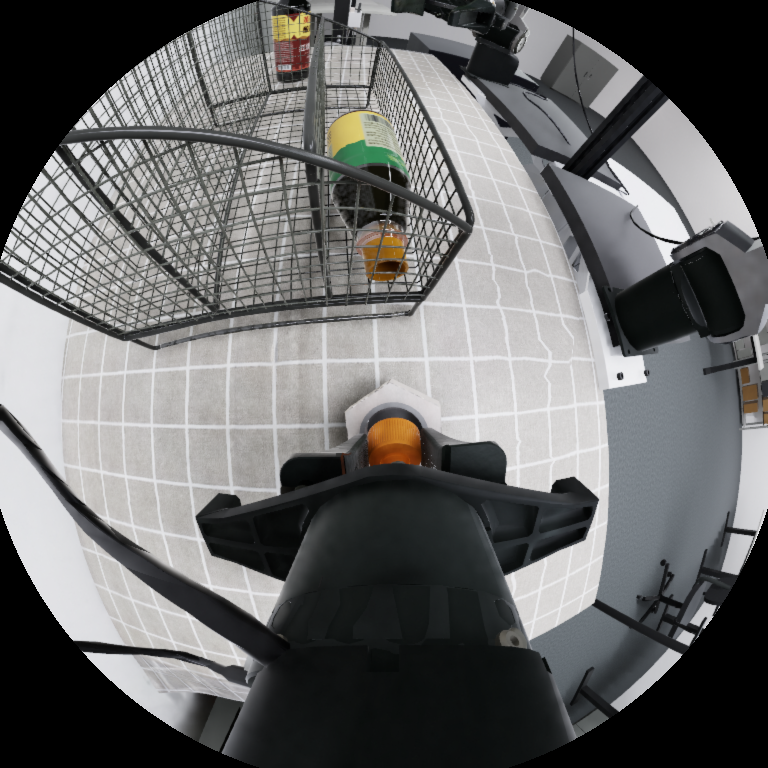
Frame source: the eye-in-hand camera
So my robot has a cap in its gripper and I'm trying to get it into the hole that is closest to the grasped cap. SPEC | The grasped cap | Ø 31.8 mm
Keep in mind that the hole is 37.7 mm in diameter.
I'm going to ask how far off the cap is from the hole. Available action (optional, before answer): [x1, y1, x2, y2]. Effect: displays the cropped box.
[330, 390, 450, 510]
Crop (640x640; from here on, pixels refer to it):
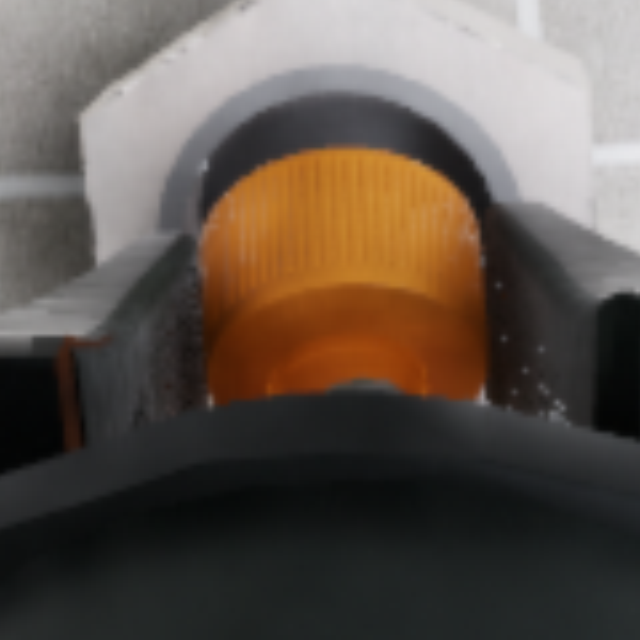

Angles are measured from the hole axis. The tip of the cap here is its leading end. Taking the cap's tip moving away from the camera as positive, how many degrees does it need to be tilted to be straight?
21°

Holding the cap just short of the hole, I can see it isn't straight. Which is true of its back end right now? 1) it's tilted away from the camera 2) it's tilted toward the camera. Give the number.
1

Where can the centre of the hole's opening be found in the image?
[340, 246]

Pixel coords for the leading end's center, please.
[339, 253]

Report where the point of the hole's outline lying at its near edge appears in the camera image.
[376, 96]

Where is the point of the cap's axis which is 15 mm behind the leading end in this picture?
[346, 349]

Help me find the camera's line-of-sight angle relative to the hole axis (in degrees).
20°

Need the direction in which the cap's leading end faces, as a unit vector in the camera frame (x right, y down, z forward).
[-0.02, -0.53, 0.85]

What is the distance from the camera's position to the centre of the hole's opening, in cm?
17.6 cm

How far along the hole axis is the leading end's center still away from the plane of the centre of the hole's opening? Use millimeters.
7.2 mm

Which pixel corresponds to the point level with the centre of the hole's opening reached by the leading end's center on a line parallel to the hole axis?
[344, 233]

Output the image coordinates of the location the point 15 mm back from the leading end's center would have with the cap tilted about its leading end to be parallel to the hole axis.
[328, 302]
